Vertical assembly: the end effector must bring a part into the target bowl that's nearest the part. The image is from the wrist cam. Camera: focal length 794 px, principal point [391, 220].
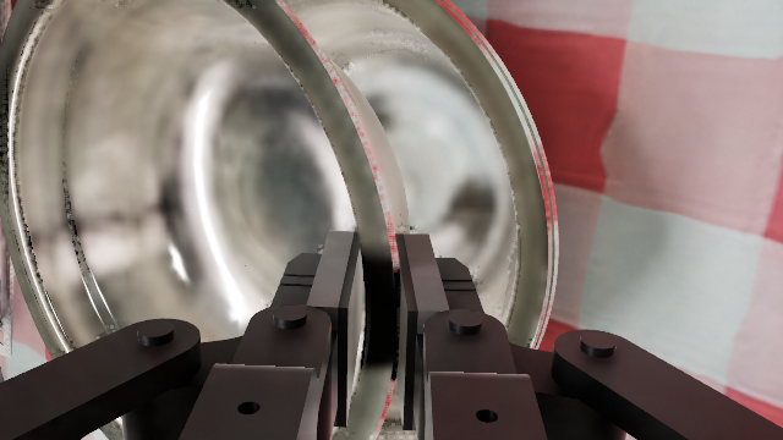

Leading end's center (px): [289, 198]
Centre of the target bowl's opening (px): [317, 214]
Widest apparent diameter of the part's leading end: 272 px
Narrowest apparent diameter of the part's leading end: 191 px
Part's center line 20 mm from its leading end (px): [233, 216]
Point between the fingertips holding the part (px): [379, 291]
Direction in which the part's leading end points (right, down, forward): [0.59, -0.24, 0.77]
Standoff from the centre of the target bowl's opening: 2.2 mm

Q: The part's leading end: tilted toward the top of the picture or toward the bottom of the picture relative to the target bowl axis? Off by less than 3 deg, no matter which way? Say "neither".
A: neither

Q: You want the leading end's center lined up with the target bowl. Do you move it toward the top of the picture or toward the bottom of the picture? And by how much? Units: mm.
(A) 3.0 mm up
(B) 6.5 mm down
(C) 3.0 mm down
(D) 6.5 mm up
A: B

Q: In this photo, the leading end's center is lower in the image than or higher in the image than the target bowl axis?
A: Higher

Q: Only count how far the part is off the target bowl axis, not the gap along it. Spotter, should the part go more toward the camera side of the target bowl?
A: Yes

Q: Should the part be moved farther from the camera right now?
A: No

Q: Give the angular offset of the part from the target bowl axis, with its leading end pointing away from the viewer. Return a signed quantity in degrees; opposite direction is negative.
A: 0

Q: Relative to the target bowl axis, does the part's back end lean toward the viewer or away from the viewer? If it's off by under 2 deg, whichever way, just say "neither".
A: neither
